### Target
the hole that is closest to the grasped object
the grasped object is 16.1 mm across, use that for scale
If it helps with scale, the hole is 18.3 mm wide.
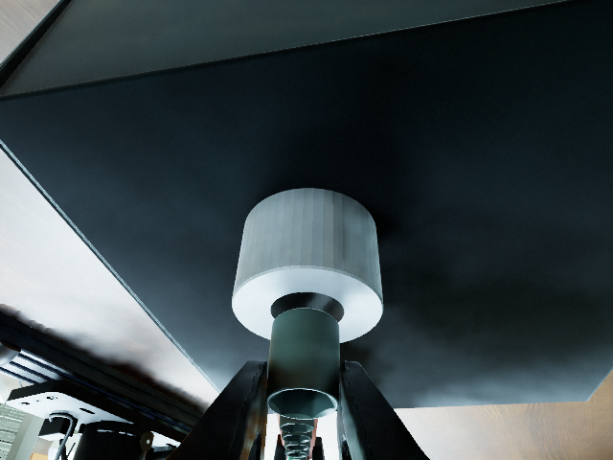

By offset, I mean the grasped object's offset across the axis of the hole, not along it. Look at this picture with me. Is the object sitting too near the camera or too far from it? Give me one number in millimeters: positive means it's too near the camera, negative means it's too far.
+0.8 mm
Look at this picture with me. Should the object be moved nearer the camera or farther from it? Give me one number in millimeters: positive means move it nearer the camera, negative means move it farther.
-0.8 mm
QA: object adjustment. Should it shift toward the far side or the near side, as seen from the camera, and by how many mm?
Far side, 0.8 mm
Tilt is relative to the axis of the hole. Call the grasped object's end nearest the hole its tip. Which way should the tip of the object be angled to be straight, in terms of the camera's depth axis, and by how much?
Toward the camera, 4°
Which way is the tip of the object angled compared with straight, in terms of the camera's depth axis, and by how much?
Away from the camera, 4°
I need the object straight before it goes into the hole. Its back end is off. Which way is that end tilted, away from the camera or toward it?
Toward the camera.
